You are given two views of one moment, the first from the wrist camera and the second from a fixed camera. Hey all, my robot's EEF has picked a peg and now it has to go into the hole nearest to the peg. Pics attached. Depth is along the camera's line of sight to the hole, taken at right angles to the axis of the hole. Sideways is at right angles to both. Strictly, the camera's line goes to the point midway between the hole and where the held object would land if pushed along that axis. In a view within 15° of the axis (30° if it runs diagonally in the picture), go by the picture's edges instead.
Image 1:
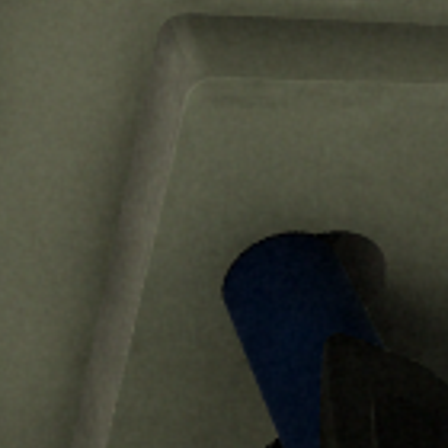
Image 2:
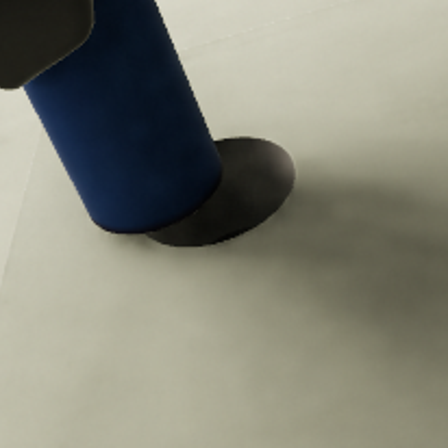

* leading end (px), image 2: [155, 189]
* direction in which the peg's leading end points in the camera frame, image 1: [-0.25, -0.65, 0.72]
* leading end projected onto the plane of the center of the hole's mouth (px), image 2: [156, 192]
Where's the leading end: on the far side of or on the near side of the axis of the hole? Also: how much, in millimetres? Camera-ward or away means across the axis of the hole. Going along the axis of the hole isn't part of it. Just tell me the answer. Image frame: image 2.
far side, 4 mm
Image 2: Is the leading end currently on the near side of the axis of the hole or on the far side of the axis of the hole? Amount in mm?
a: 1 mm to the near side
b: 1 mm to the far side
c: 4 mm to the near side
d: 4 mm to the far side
d
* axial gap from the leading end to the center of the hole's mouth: 0 mm
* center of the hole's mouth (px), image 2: [212, 189]
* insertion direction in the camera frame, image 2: [0.45, 0.74, 0.50]
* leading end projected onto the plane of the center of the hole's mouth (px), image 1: [279, 274]
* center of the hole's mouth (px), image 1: [322, 284]
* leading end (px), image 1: [280, 277]
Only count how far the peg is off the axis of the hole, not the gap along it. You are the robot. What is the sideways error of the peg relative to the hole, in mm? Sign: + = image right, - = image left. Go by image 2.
-6 mm
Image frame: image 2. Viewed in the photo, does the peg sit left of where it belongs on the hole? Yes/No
Yes
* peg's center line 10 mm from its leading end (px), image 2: [122, 119]
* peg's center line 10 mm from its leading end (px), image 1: [304, 329]
